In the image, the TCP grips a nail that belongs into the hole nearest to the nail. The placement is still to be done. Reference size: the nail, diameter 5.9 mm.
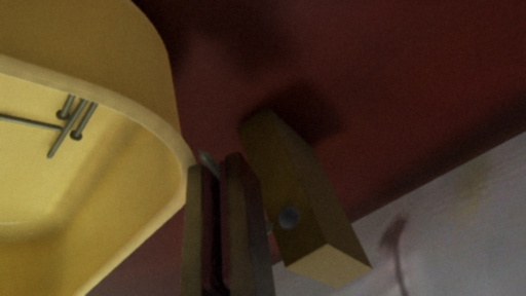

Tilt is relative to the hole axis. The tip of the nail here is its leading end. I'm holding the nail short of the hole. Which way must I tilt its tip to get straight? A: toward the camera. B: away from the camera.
A

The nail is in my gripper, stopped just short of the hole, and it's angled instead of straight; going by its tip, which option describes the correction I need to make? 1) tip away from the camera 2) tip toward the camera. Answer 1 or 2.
2

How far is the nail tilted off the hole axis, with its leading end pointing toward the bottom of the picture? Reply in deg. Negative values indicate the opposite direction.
11.5

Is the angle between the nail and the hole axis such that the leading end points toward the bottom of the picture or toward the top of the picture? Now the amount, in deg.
11.5° down

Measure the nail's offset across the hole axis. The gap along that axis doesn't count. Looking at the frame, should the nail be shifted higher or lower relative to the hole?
Higher

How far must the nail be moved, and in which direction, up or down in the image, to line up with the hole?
8 mm up

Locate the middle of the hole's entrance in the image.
[288, 217]

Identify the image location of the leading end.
[266, 227]

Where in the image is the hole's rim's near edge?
[296, 221]

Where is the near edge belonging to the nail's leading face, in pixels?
[272, 231]

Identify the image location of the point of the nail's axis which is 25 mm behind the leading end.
[242, 200]

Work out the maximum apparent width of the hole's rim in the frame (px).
22

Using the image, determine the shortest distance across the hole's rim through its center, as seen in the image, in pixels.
18

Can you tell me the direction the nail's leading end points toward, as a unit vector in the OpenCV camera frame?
[0.34, 0.53, 0.77]

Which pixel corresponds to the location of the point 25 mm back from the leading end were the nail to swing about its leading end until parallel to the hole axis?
[229, 209]

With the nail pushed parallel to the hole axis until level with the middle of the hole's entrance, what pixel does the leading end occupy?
[282, 235]
